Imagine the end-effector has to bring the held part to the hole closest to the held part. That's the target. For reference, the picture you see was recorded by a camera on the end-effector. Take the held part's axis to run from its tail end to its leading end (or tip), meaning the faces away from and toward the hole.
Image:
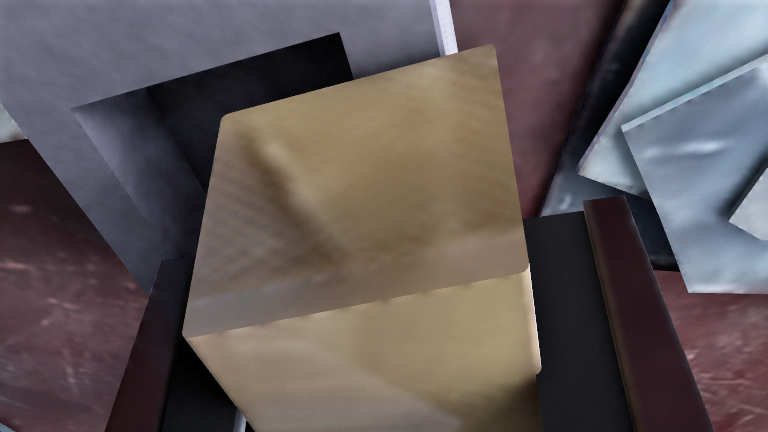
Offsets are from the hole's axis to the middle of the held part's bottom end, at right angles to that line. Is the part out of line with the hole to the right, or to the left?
right
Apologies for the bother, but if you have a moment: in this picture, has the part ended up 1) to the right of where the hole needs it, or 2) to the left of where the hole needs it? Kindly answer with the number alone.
1
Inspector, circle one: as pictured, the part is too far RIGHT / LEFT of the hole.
Right
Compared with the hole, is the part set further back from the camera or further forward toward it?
Further forward
